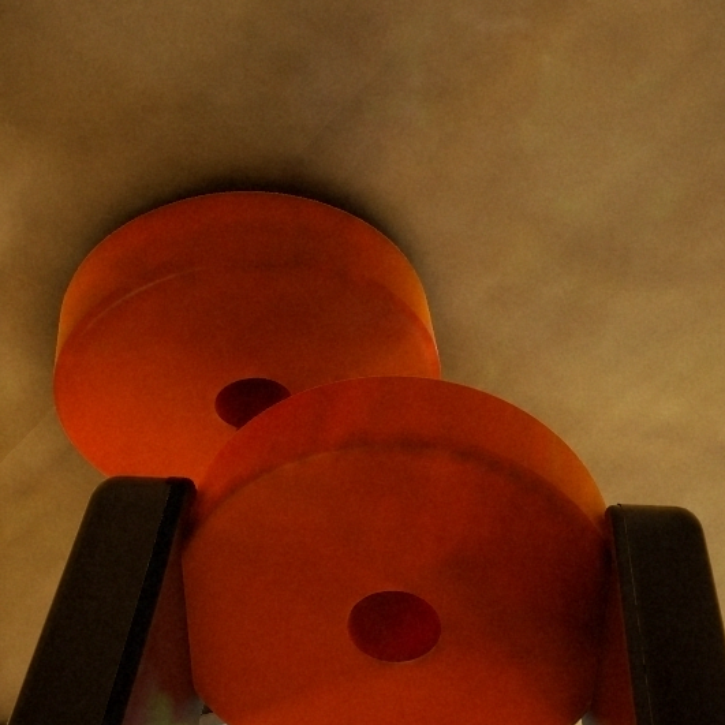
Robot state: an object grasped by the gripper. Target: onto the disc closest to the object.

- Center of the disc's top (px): (254, 405)
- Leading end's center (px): (400, 552)
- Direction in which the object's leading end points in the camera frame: [0.02, -0.50, 0.87]
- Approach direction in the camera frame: [-0.15, -0.74, 0.65]
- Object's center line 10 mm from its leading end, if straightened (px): (417, 656)
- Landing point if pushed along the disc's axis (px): (377, 401)
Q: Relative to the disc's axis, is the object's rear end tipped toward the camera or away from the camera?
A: Toward
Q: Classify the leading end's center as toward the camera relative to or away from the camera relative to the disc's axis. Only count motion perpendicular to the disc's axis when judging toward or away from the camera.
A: Away
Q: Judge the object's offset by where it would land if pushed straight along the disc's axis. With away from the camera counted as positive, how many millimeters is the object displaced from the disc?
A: 1.3 mm
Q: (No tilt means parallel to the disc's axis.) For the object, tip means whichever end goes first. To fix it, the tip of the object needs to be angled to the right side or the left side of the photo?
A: It needs to be angled to the left side.
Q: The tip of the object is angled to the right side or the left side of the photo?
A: It is angled to the right side.
